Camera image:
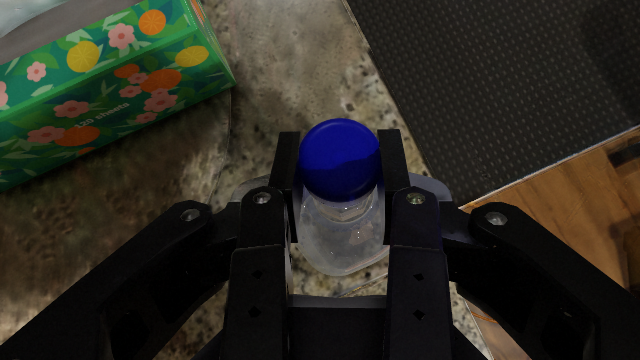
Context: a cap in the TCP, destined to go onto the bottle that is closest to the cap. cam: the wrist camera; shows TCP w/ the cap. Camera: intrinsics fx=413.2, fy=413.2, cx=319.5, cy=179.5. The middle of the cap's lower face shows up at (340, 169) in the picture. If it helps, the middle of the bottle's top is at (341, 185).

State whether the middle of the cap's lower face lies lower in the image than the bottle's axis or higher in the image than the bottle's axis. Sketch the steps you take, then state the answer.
Lower end at (340, 169), bottle at (341, 185)
Gap along the axis ≈ 2.8 mm
Pushed straight on, it lands at (340, 171)
Its miss has a component of 14.6 px up in the image
Scale that way ≈ 2.57 px/mm
Offset = 14.6 / 2.57 = 5.7 mm
Answer: higher
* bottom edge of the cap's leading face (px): (340, 208)
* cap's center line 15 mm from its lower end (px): (339, 161)
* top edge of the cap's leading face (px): (339, 132)
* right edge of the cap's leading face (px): (379, 169)
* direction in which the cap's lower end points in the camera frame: [0.06, 0.18, 0.98]
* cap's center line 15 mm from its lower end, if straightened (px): (338, 161)
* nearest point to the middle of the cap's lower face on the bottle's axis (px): (341, 184)
